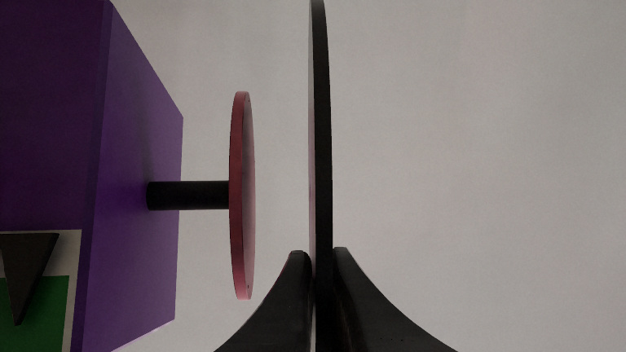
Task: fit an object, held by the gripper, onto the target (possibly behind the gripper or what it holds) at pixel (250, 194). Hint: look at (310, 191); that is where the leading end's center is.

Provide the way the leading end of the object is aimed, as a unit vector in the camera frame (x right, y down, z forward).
[-1.00, 0.01, -0.02]
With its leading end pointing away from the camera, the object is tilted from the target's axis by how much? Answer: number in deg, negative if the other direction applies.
+4
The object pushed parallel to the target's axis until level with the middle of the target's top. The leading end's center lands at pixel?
(250, 192)
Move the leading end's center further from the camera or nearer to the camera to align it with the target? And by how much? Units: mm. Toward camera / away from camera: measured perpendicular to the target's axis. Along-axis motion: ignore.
Unclear from this view: probably between 10 mm nearer and 17 mm further. A closer look or another angle would help.
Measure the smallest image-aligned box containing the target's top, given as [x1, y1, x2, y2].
[241, 92, 255, 300]
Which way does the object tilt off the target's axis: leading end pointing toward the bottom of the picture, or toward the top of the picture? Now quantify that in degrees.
0°
